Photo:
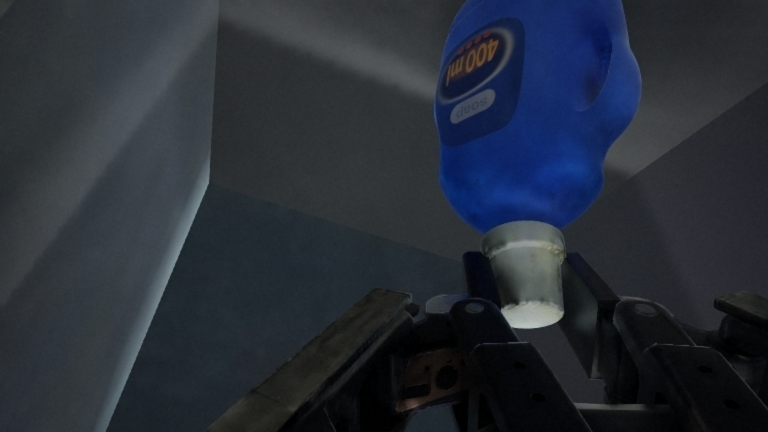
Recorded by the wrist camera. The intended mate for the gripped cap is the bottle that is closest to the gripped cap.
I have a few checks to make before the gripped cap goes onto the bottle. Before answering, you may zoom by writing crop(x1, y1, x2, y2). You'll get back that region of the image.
crop(450, 220, 590, 360)
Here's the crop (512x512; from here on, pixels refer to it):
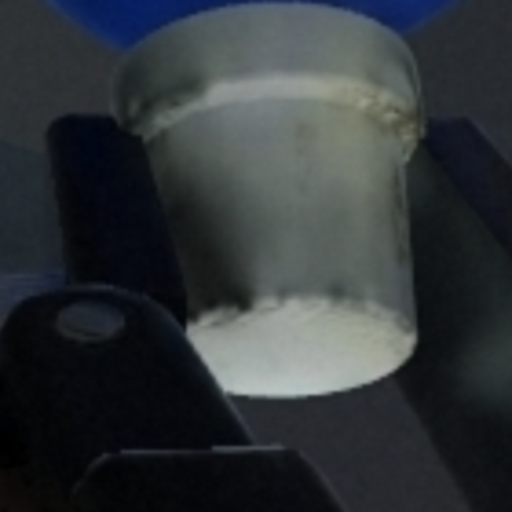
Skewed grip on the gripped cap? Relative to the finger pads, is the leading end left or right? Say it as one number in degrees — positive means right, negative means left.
+0.9
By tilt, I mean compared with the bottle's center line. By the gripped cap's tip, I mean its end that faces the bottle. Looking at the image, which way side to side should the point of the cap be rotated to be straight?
Right
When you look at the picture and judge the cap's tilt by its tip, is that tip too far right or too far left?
The tip is too far left.
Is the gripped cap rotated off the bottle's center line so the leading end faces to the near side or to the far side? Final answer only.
far side
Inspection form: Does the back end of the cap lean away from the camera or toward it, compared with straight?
The back end leans 1.7° toward the camera.
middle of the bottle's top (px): [263, 41]
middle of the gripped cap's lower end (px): [259, 80]
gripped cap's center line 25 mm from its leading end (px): [289, 355]
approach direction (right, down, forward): [0.16, -0.85, 0.50]
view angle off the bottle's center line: 59.9°
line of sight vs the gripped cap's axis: 59.6°
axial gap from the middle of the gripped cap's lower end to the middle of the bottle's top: 3.7 mm
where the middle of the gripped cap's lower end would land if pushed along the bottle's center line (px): [260, 42]
